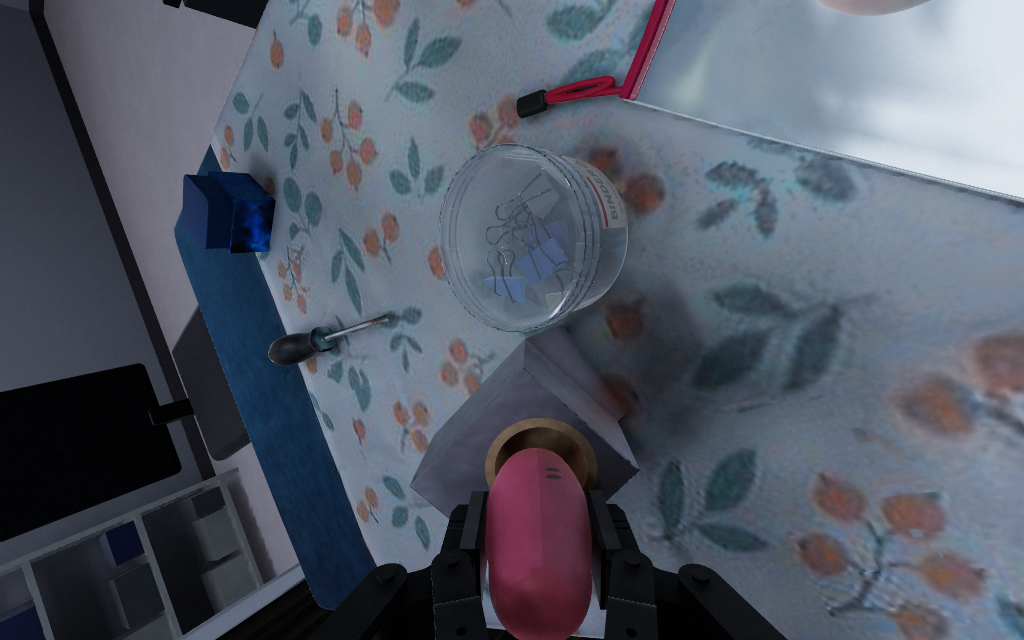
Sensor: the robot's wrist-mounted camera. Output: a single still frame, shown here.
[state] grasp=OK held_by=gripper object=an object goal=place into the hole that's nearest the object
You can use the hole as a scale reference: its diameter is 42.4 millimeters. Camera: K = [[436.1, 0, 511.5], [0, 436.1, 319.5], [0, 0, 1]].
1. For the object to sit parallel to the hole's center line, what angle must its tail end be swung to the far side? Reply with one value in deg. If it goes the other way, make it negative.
0
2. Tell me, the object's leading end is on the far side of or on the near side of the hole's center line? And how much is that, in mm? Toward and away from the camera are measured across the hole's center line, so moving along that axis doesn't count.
4 mm to the far side
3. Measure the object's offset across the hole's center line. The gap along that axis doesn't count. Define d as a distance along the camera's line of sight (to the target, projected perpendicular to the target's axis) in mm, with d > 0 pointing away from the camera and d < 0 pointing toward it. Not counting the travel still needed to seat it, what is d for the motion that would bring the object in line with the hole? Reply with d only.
-4
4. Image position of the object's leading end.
(535, 481)
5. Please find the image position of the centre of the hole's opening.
(540, 470)
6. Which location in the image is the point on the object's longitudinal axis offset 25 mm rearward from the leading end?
(537, 516)
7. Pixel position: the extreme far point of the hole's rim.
(542, 511)
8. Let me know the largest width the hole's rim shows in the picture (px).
93
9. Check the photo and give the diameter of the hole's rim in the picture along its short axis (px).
84
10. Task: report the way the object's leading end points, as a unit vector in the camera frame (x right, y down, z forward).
[0.03, -0.20, 0.98]
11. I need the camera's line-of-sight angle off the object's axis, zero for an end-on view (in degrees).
32
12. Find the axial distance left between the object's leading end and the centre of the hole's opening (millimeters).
2
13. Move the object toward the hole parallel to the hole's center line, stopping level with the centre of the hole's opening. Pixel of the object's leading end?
(535, 479)
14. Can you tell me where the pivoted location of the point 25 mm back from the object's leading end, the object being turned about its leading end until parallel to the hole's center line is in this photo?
(536, 515)
